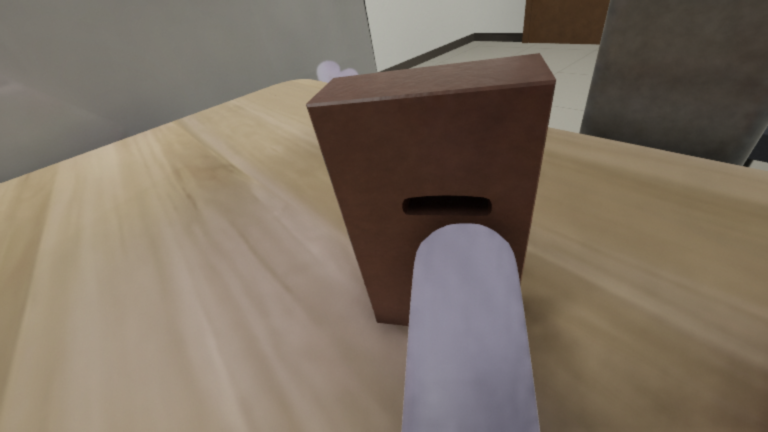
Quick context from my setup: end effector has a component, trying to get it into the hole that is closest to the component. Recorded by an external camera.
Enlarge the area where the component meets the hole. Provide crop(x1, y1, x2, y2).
crop(260, 82, 610, 432)
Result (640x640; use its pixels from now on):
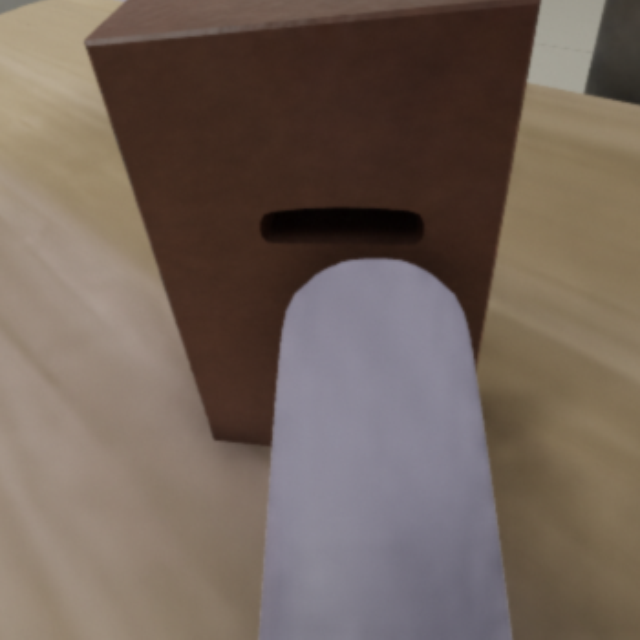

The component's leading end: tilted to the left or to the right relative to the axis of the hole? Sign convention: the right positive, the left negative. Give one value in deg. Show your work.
Leading end at (375, 262)
30 mm back along its center line: (371, 523)
If it were straight, that would be at (368, 509)
The difference has a component of 4.6 px to the right
At about 12.67 px/mm, that's 4.6 / 12.67 = 0.4 mm
Its rear end leans asin(0.4 / 30) = 1° that way, so its leading end points to the left
Answer: -1

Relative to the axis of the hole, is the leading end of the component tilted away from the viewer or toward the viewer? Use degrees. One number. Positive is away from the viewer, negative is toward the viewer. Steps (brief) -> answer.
If it were straight, the component would be seen about 42° from end-on
It's seen about 47° from end-on
Its rear end leans 47 - 42 = 5° away from the viewer, so its leading end points toward the viewer
Answer: -5

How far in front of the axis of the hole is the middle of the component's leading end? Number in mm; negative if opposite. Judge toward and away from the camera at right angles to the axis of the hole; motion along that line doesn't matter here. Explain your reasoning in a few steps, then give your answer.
Leading end at (375, 262), hole at (338, 226)
Gap along the axis ≈ 13.4 mm
Pushed straight in, it lands at (377, 198)
Its miss has a component of 30.1 px toward the viewer
Scale that way ≈ 5.68 px/mm
Offset = 30.1 / 5.68 = 5.3 mm
Answer: 5.3

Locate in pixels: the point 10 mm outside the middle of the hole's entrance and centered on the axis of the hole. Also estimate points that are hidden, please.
(333, 272)

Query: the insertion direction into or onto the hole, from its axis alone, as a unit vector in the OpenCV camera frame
[0.21, -0.64, 0.74]

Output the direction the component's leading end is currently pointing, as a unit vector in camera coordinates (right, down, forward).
[0.19, -0.71, 0.68]
